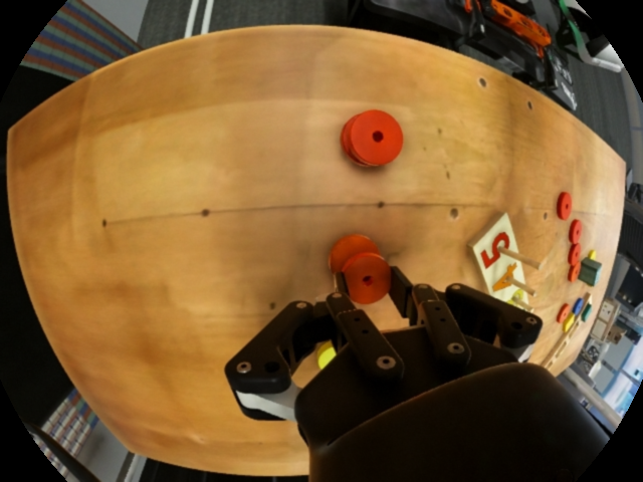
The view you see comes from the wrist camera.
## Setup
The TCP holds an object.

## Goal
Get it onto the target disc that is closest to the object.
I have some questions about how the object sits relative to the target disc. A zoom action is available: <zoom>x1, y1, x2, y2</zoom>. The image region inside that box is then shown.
<zoom>310, 220, 430, 340</zoom>
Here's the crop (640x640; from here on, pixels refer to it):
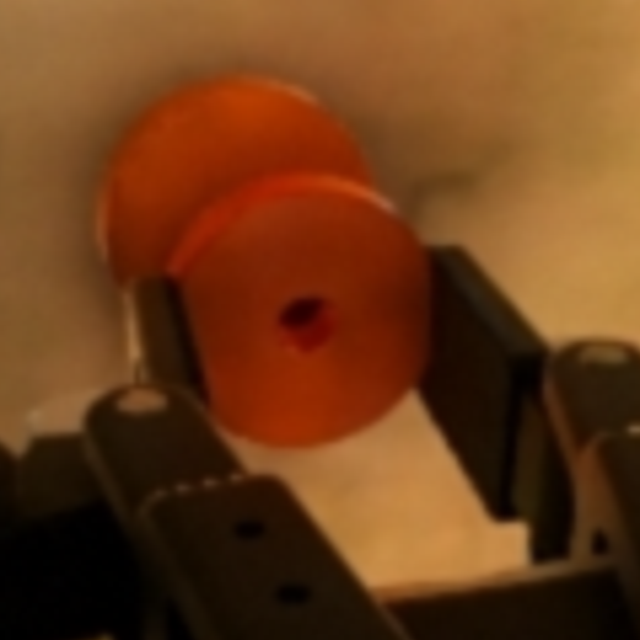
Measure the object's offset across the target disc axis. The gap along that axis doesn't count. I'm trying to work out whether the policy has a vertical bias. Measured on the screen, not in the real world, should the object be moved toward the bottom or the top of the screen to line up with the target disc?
Top
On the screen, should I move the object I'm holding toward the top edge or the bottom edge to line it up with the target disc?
top
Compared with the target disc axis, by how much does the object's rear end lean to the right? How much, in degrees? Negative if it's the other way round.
-6
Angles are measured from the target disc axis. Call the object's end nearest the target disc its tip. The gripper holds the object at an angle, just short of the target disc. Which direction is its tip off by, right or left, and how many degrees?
Right, 6 degrees
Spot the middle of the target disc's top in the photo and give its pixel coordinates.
x=245, y=225
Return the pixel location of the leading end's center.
x=294, y=301
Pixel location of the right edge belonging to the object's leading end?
x=423, y=296
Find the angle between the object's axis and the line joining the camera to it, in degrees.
23
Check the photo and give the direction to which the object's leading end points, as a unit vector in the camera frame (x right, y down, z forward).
[-0.02, -0.20, 0.98]
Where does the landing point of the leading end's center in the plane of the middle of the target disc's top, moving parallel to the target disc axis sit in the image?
x=283, y=287
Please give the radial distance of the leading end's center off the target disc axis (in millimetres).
11.3
